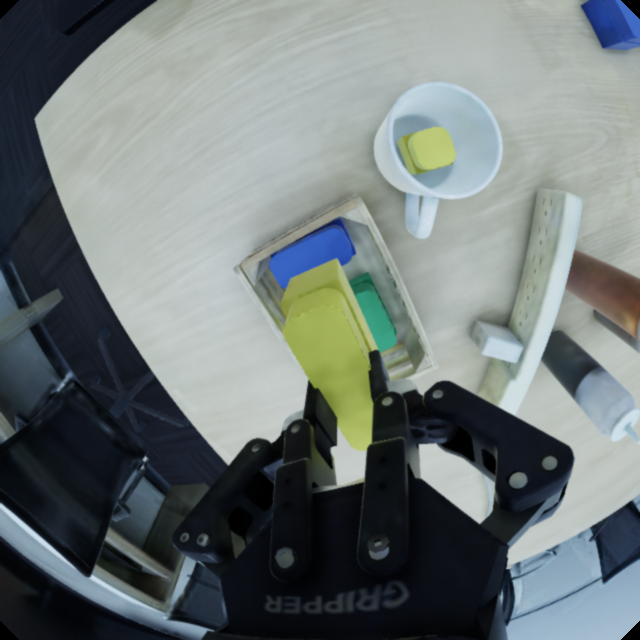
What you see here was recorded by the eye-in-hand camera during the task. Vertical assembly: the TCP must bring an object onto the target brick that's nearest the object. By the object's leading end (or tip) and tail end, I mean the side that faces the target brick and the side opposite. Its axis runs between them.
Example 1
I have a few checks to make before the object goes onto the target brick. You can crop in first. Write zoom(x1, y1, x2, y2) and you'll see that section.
zoom(220, 210, 440, 430)
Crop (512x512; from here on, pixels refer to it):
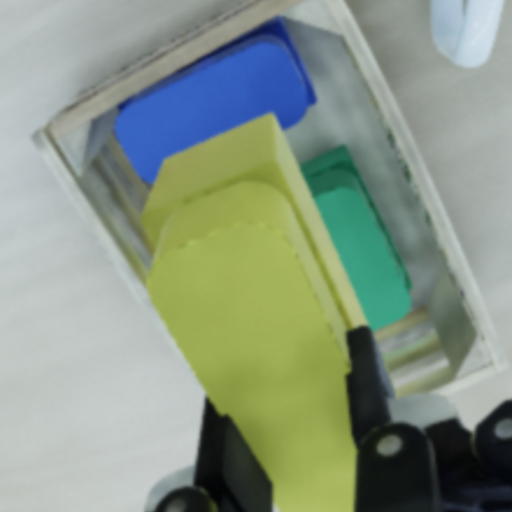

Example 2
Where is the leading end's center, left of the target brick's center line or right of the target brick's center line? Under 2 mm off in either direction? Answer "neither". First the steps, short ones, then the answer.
Leading end at (290, 287), target brick at (353, 264)
Gap along the axis ≈ 60.2 mm
Pushed straight on, it lands at (288, 208)
Its miss has a component of 56.7 px left
Scale that way ≈ 2.78 px/mm
Offset = 56.7 / 2.78 = 20.4 mm
Answer: left

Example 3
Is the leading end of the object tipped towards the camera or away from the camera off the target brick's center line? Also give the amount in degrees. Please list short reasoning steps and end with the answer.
If it were straight, the object would be seen about 28° from end-on
It's seen about 29° from end-on
Its tail end leans 29 - 28 = 1° away from the camera, so its leading end points towards the camera
Answer: towards, 1°

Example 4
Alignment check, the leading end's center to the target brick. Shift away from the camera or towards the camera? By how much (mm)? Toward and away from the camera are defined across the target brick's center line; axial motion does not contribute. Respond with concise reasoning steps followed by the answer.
Leading end at (290, 287), target brick at (353, 264)
Gap along the axis ≈ 60.2 mm
Pushed straight on, it lands at (288, 208)
Its miss has a component of 65.4 px towards the camera
Scale that way ≈ 2.55 px/mm
Offset = 65.4 / 2.55 = 25.6 mm
Answer: away, 25.6 mm

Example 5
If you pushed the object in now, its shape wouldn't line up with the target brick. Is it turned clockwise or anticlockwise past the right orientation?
It's turned clockwise past it.

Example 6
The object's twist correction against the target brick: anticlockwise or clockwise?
The twist correction is anticlockwise.
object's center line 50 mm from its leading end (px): (298, 399)
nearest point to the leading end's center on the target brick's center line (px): (372, 354)
